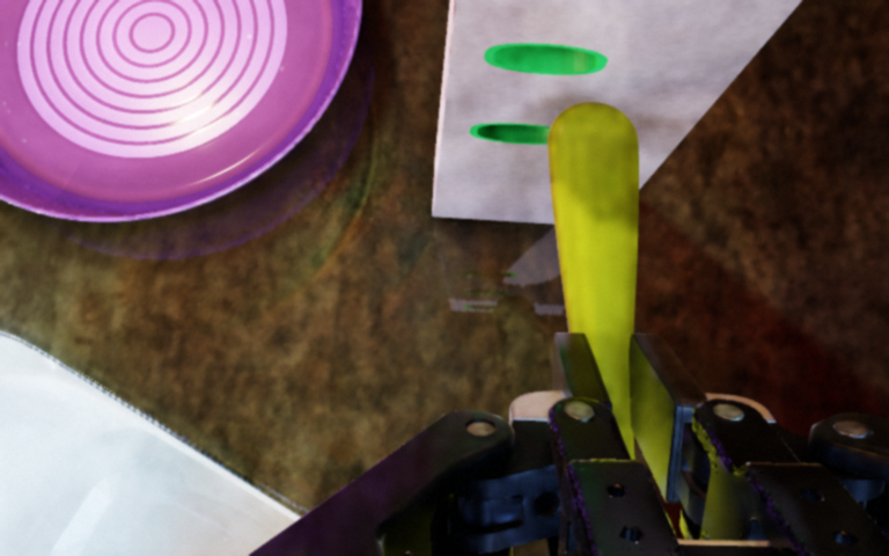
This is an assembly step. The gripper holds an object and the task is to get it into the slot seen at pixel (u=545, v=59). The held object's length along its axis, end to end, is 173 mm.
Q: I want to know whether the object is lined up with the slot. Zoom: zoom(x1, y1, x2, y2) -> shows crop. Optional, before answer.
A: zoom(320, 0, 850, 530)
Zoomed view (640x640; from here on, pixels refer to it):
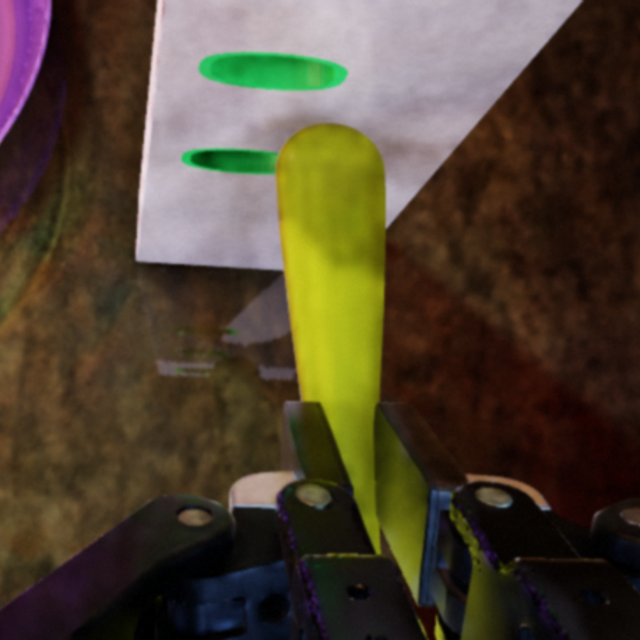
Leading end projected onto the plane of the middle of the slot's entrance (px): [327, 107]
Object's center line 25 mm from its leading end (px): [332, 238]
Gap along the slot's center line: 4 mm
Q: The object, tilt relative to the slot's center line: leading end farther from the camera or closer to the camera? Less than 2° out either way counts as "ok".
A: Closer
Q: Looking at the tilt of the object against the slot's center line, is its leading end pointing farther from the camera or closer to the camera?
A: Closer
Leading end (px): [327, 124]
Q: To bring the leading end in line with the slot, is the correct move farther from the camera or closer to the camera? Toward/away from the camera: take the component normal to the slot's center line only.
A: Closer
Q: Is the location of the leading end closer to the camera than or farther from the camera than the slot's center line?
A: Farther
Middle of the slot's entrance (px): [272, 72]
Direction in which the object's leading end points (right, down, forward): [-0.01, -0.99, 0.14]
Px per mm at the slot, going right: 5.1
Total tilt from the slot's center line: 7°
